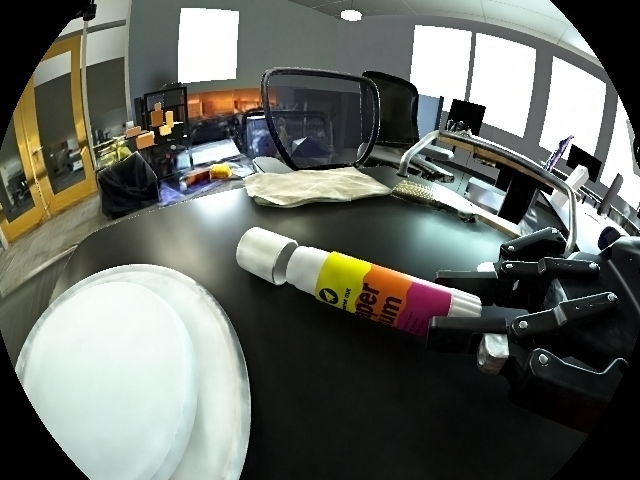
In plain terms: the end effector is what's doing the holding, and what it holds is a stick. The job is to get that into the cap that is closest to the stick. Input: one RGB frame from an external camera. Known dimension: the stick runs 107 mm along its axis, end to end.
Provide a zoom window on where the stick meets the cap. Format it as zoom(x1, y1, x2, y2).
zoom(230, 180, 430, 380)
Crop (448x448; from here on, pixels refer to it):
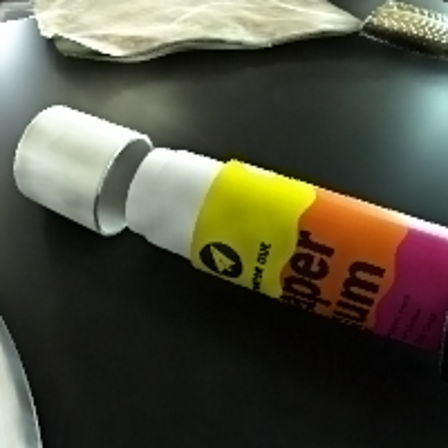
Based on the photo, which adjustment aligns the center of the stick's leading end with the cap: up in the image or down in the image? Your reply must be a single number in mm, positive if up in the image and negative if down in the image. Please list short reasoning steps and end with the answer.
Leading end at [147, 189], cap at [126, 186]
Gap along the axis ≈ 7.1 mm
Pushed straight in, it lands at [125, 180]
Its miss has a component of 5.2 px up in the image
Scale that way ≈ 3.59 px/mm
Offset = 5.2 / 3.59 = 1.4 mm
Final answer: -1.4
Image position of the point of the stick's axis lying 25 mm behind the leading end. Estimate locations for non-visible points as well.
[232, 220]
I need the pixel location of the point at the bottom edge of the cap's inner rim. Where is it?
[107, 232]
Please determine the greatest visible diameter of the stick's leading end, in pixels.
88
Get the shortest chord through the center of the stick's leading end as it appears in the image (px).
35
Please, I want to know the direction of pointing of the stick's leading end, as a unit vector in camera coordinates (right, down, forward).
[-0.90, -0.28, 0.34]
